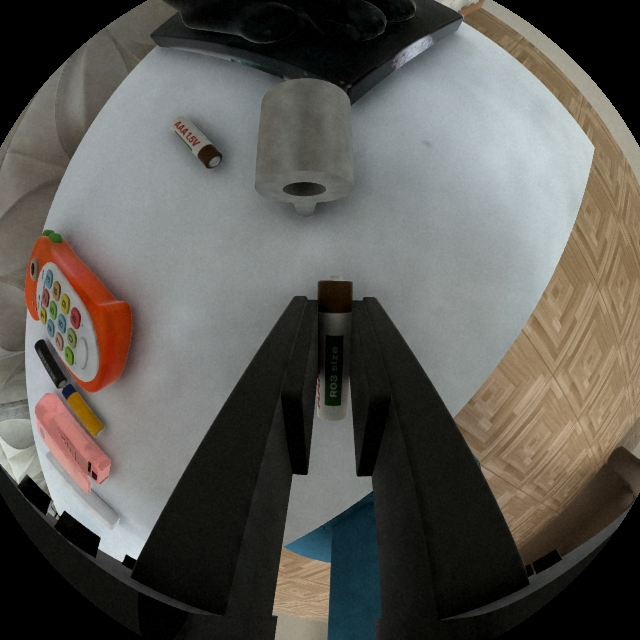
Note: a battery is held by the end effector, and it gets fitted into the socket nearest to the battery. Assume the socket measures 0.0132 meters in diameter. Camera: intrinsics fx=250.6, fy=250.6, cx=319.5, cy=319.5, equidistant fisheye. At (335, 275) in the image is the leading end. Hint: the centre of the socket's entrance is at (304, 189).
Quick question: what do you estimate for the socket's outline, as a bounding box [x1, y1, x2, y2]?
[282, 182, 326, 196]
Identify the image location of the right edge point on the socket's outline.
(326, 189)
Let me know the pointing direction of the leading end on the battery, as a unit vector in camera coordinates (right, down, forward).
[0.01, -0.98, -0.19]
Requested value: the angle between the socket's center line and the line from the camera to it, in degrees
70 deg
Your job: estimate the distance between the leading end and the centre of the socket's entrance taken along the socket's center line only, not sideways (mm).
26.8 mm
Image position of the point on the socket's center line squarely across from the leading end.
(304, 275)
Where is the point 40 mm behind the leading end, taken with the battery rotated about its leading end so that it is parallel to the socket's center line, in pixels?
(333, 403)
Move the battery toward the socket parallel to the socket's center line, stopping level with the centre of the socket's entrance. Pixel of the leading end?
(334, 185)
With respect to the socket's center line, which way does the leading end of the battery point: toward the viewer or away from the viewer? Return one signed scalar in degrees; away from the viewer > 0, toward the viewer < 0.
-1
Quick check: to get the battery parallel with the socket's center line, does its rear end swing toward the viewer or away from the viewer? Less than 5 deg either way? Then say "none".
none
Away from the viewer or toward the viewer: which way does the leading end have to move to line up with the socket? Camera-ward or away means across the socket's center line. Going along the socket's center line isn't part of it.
Away
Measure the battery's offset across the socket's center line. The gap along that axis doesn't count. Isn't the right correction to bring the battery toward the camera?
No
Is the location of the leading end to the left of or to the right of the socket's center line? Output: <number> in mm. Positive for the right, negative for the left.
+9.0
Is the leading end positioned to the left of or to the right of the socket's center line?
Right
